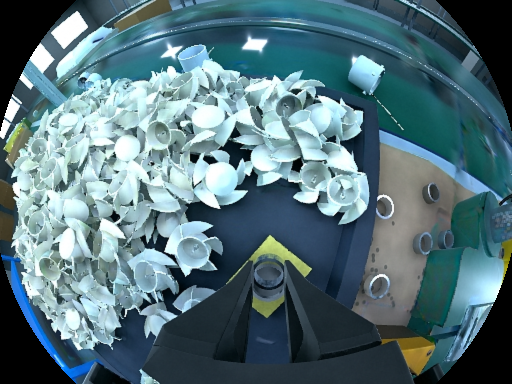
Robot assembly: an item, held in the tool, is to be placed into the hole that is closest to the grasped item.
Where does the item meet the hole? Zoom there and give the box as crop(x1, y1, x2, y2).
crop(220, 220, 330, 330)
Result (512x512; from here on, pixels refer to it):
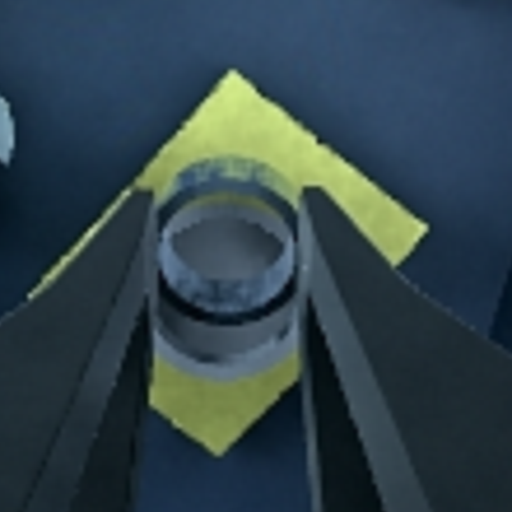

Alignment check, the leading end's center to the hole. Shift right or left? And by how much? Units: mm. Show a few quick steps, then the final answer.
Leading end at (229, 226), hole at (223, 292)
Gap along the axis ≈ 6.1 mm
Pushed straight in, it lands at (229, 222)
Its miss has a component of 6.5 px right
Scale that way ≈ 6.23 px/mm
Offset = 6.5 / 6.23 = 1.0 mm
Final answer: Left, 1.0 mm

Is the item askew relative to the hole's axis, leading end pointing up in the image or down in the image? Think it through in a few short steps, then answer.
Leading end at (229, 226)
10 mm back along its center line: (227, 251)
If it were straight, that would be at (227, 234)
The difference has a component of 17.1 px down in the image
At about 6.75 px/mm, that's 17.1 / 6.75 = 2.5 mm
Its back end leans asin(2.5 / 10) = 14° that way, so its leading end points up in the image
Final answer: Up

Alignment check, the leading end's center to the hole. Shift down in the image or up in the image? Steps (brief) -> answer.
Leading end at (229, 226), hole at (223, 292)
Gap along the axis ≈ 6.1 mm
Pushed straight in, it lands at (229, 222)
Its miss has a component of 70.6 px up in the image
Scale that way ≈ 5.94 px/mm
Offset = 70.6 / 5.94 = 11.9 mm
Final answer: Down
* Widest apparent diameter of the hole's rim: 157 px
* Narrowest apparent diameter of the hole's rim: 146 px
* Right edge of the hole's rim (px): (302, 291)
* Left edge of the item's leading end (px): (152, 226)
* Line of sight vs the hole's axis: 11 deg
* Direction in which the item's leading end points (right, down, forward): [0.10, 0.05, 0.99]
